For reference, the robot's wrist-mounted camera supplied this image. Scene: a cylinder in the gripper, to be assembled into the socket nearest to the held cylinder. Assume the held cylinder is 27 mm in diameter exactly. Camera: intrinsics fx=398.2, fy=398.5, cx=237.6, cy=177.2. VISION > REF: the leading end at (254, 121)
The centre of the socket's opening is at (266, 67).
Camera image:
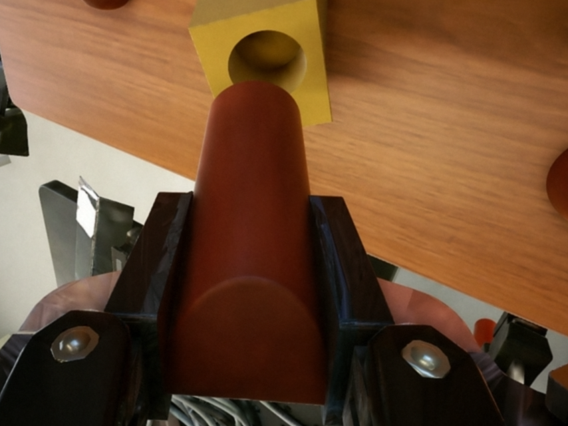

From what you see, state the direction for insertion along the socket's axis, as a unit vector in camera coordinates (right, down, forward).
[0.06, -0.71, 0.70]
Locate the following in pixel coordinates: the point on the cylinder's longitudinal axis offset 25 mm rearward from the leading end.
(252, 178)
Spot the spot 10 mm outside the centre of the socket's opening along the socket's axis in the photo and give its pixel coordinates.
(266, 83)
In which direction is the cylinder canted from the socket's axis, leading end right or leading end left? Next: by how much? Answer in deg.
1° left
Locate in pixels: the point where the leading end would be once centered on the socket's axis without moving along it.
(266, 127)
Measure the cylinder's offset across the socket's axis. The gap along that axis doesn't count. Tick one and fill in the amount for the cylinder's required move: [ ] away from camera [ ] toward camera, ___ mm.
Away from camera, 2.1 mm
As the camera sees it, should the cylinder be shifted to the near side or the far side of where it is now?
the far side
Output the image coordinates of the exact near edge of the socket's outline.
(268, 30)
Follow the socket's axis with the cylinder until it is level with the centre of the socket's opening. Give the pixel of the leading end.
(257, 62)
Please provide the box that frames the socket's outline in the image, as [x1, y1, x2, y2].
[227, 30, 306, 100]
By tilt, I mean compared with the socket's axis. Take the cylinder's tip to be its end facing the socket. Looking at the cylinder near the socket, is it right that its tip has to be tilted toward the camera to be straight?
Yes
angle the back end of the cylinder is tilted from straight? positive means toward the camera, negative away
+4°
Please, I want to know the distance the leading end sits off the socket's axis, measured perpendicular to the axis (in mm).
4.1
